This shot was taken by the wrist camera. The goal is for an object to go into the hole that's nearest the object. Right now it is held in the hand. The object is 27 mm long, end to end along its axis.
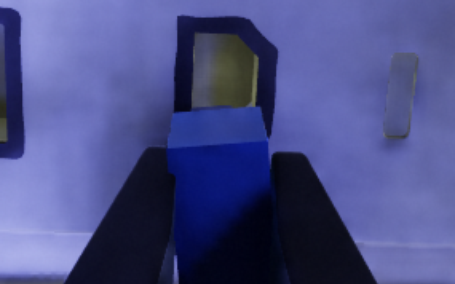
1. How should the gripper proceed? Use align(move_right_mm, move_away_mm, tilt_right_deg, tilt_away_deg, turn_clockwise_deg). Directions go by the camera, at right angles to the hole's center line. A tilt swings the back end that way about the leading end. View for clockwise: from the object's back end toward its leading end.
align(0.7, -8.7, 0, 5, 0)
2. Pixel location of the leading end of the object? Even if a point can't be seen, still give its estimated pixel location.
(221, 158)
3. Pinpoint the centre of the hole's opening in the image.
(224, 91)
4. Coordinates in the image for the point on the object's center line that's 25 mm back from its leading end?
(223, 221)
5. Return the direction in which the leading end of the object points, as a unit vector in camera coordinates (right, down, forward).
[-0.03, -0.21, 0.98]
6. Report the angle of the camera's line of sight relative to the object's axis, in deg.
18.0°
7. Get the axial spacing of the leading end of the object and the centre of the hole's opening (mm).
5.4 mm
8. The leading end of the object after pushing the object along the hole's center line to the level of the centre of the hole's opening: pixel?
(221, 144)
